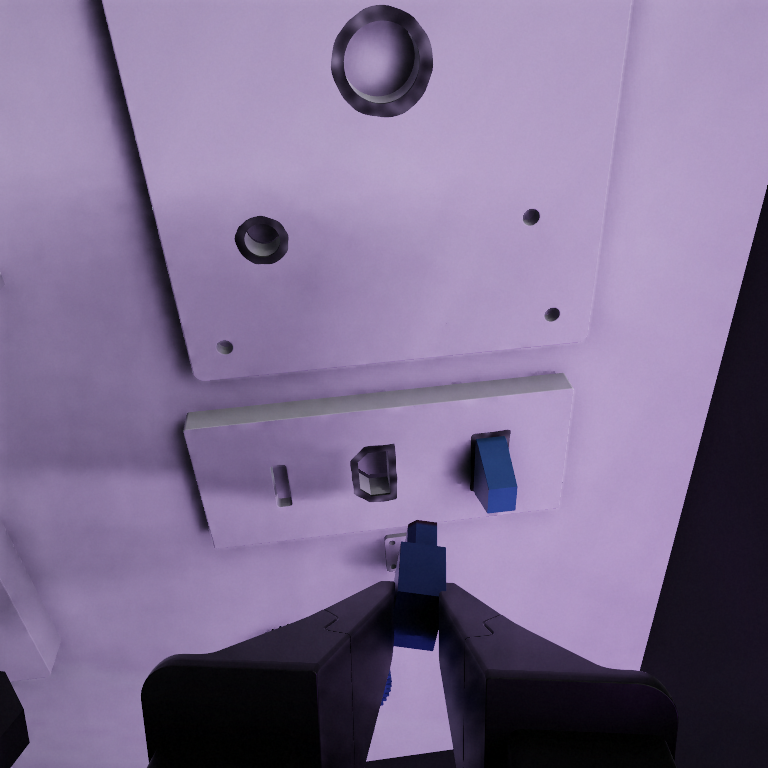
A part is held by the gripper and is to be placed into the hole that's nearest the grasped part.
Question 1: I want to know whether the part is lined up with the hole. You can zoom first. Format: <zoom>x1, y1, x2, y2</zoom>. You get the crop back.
<zoom>230, 410, 480, 660</zoom>
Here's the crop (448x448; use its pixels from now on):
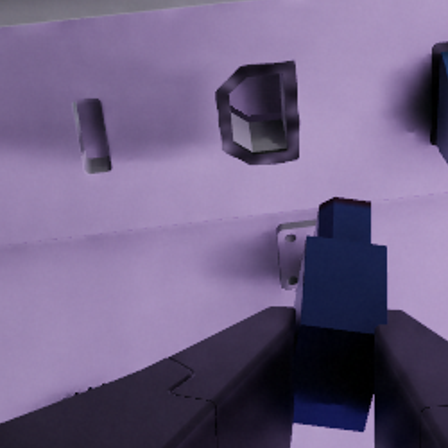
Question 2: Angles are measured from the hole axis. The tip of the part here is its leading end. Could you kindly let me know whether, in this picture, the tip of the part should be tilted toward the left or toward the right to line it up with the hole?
The tip should be tilted toward the left.
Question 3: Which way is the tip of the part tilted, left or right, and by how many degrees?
Right, 10.3 degrees
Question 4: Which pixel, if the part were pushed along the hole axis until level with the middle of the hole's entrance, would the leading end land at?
(312, 108)
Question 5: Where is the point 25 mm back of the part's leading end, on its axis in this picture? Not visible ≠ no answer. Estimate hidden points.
(333, 370)
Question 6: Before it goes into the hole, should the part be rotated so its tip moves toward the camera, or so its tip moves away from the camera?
It should be rotated so its tip moves toward the camera.
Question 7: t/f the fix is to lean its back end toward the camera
false
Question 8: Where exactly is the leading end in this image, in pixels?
(338, 236)
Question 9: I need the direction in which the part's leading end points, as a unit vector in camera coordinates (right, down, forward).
[0.07, -0.55, 0.83]
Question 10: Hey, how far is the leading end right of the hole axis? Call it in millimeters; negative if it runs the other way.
9.5
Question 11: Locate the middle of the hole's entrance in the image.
(258, 116)
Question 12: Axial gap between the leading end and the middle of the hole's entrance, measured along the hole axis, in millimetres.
30.2 mm
